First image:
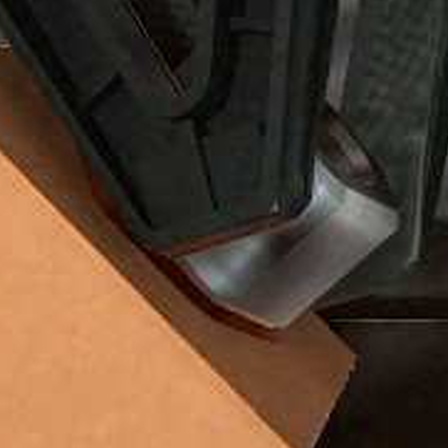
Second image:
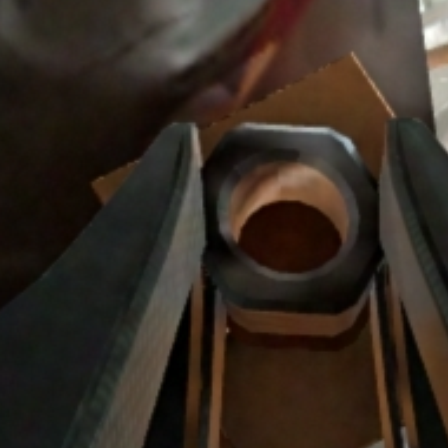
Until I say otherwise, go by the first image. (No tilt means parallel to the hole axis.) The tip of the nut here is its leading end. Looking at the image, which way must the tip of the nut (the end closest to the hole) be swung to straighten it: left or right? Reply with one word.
right
